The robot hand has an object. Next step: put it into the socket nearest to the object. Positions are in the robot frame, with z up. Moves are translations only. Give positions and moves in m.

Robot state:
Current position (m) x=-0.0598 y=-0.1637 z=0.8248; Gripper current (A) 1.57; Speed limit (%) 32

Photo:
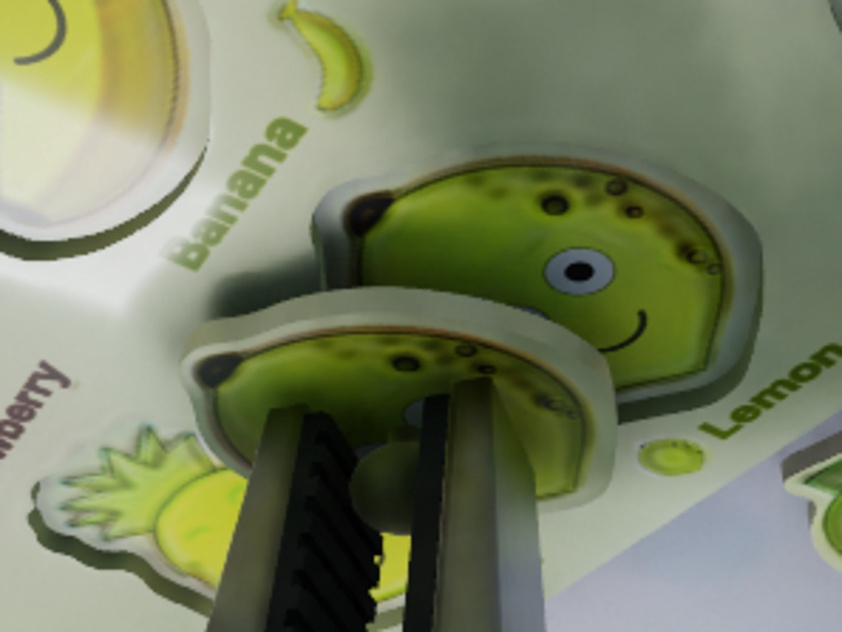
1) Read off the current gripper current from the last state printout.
1.57 A

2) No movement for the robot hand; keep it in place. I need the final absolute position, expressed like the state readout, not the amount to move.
x=-0.0598 y=-0.1637 z=0.8248
